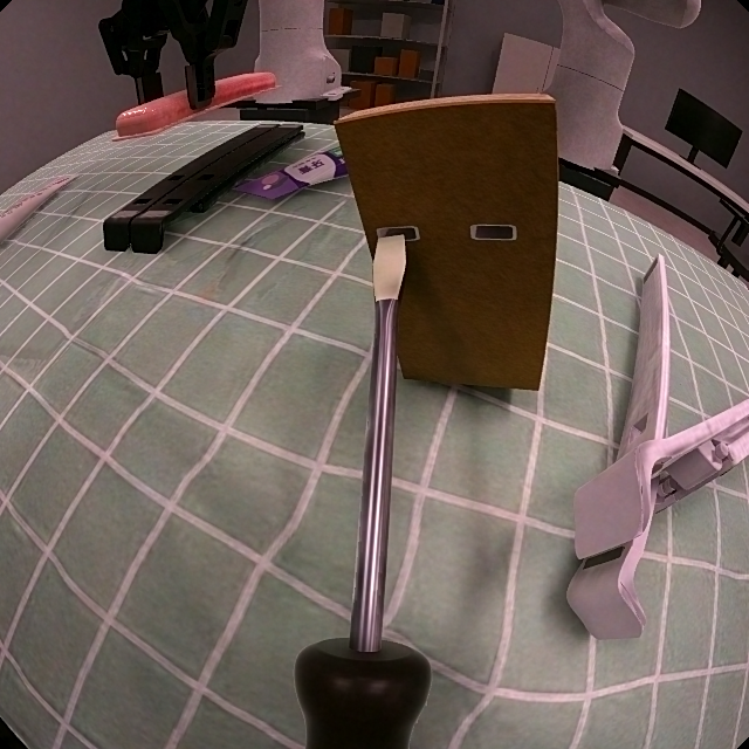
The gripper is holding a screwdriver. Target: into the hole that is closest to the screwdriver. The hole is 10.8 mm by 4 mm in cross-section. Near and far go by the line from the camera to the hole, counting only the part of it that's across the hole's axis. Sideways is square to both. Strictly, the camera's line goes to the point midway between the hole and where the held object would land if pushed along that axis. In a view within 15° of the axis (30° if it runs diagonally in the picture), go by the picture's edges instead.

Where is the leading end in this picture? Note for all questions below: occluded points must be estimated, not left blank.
(391, 237)
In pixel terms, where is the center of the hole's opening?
(397, 234)
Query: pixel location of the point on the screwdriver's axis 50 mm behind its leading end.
(382, 395)
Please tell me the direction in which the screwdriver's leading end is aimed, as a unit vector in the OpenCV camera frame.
[0.07, -0.88, 0.48]
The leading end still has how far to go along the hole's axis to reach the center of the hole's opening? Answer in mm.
2.3 mm
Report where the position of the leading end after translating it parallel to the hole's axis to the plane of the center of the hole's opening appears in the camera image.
(393, 234)
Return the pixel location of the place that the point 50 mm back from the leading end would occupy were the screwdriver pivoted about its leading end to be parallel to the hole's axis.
(320, 361)
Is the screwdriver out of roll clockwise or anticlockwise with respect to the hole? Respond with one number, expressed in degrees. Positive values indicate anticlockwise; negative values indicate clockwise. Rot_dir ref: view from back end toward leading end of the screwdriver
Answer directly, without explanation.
-1
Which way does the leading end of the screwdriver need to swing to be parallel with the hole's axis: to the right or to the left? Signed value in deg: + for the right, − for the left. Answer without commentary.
17
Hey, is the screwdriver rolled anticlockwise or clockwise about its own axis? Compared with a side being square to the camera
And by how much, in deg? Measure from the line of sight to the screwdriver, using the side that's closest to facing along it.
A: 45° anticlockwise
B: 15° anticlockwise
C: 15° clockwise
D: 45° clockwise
B
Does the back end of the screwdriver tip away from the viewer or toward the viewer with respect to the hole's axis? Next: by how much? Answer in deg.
Away, 4°
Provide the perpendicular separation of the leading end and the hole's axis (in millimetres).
1.3 mm
